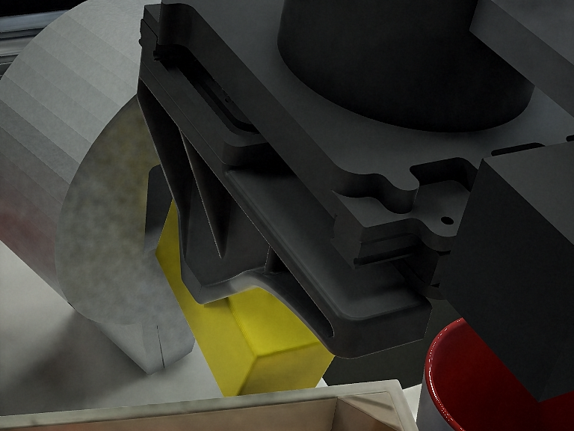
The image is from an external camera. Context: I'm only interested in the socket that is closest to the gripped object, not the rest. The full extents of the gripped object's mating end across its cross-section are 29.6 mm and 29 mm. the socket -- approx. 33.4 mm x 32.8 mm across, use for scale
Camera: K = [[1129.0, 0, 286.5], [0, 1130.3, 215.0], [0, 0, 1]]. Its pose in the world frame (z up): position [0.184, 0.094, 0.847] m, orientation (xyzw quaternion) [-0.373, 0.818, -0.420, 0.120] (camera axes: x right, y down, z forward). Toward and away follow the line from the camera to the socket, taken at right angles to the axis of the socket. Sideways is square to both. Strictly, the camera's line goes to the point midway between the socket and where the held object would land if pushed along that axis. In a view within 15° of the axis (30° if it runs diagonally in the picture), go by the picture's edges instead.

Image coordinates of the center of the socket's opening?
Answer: (188, 193)
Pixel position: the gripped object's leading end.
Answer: (205, 216)
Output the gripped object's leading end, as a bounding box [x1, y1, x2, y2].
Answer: [153, 177, 258, 253]
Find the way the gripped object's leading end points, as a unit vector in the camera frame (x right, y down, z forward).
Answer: [-0.44, -0.74, 0.51]
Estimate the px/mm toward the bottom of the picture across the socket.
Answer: 3.2
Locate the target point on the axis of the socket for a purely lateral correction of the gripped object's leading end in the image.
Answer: (204, 206)
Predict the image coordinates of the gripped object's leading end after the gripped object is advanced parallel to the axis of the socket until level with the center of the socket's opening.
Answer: (189, 203)
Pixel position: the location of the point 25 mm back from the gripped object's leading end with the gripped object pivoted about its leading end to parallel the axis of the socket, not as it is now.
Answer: (260, 258)
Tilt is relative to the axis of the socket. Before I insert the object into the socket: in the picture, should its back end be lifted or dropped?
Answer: Lifted
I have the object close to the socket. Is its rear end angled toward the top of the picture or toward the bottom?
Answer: Bottom
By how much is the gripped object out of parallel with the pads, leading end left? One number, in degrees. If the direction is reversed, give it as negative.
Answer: 0
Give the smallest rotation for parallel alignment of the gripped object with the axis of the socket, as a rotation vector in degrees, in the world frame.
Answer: [0, 12, 15]
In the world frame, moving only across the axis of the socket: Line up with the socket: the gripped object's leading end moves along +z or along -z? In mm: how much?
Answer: 4 mm +z
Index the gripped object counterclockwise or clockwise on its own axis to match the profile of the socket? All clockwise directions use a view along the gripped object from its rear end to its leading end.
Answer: counterclockwise
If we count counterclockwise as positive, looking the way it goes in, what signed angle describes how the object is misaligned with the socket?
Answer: -2°
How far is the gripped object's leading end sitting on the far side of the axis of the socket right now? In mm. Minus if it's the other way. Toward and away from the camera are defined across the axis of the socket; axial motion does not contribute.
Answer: 4
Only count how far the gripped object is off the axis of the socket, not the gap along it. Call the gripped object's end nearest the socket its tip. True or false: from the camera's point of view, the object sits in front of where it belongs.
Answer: False
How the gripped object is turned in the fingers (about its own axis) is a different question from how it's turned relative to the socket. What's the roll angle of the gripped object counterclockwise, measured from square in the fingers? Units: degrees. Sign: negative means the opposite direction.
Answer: -1
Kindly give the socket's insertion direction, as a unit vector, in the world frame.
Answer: [1.00, 0.00, 0.00]
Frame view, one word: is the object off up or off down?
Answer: down
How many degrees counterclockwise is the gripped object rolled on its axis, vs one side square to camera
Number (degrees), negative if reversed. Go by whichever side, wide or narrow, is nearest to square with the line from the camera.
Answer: -31
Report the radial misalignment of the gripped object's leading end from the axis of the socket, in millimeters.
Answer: 4
